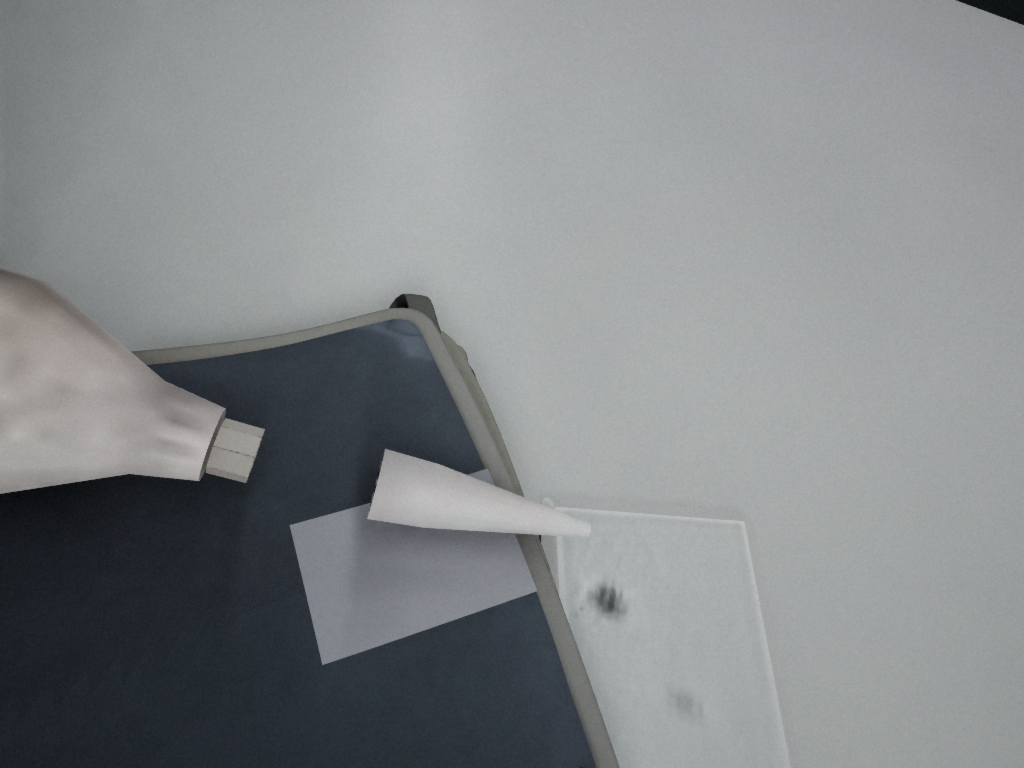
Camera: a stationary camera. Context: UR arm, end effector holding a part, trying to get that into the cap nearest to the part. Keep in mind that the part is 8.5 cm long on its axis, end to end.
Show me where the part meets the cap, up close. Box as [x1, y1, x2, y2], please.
[0, 220, 470, 690]
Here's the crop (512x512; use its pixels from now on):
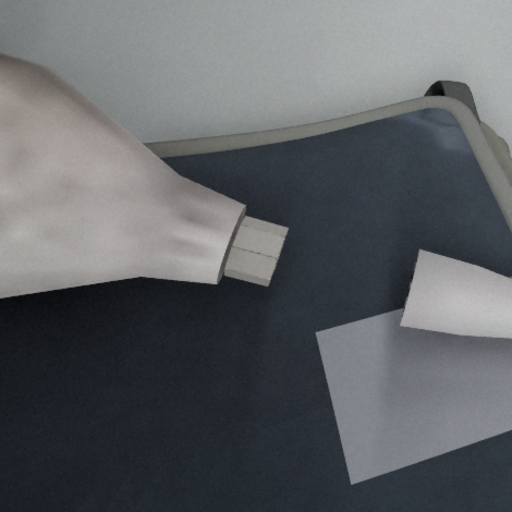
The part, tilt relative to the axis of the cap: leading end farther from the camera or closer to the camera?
Farther
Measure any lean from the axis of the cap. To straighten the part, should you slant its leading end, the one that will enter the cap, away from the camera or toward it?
toward
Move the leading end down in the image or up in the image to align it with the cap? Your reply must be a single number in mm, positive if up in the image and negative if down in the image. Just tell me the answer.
-0.2
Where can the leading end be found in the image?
(278, 257)
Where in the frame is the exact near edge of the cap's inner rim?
(410, 287)
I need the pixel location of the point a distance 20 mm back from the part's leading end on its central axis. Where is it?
(169, 227)
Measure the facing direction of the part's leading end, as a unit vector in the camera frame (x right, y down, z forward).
[0.90, 0.31, 0.31]
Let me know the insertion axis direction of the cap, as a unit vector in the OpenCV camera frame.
[0.95, 0.25, 0.19]
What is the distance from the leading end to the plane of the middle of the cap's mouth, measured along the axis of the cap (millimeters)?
26.1
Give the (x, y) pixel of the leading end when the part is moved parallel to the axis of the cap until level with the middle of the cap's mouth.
(410, 286)
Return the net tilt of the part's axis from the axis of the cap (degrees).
8
